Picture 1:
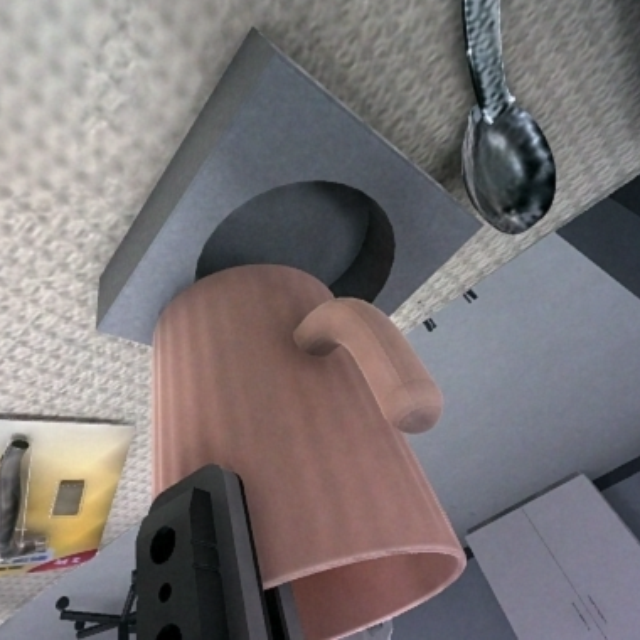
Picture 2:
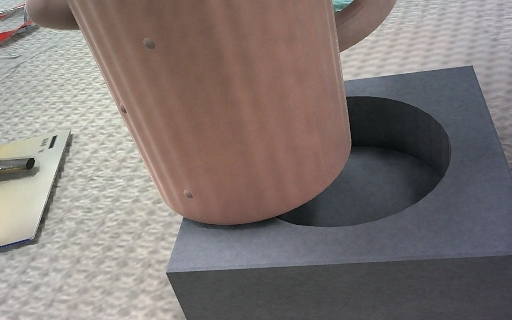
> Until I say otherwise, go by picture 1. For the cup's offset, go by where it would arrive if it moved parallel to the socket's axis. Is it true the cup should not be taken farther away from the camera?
Yes

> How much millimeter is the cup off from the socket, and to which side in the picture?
25.7 mm to the left

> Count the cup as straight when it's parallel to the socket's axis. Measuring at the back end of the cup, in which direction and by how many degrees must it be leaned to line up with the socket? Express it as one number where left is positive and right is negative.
-2°
